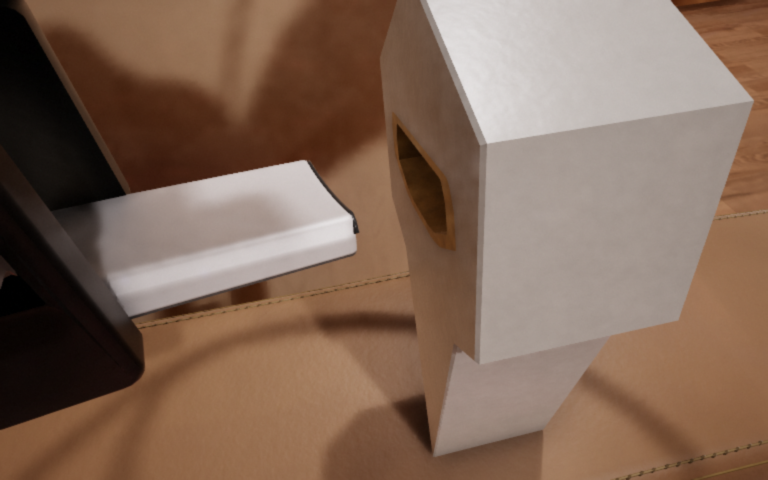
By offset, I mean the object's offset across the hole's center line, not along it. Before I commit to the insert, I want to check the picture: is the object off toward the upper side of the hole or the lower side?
It's off toward the lower side in the picture.

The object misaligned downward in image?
Yes

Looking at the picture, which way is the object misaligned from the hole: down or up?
Down

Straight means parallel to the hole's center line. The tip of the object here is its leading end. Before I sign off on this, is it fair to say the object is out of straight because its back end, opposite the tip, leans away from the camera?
No

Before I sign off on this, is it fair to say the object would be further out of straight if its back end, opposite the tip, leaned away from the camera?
No

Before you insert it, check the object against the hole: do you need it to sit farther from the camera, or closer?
Farther

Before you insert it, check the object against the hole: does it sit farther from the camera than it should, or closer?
Closer

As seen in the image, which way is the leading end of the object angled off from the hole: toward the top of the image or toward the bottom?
top

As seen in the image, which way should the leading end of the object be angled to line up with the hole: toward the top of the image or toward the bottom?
bottom

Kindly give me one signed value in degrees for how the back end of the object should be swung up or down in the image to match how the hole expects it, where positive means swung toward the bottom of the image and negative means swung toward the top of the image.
-4°
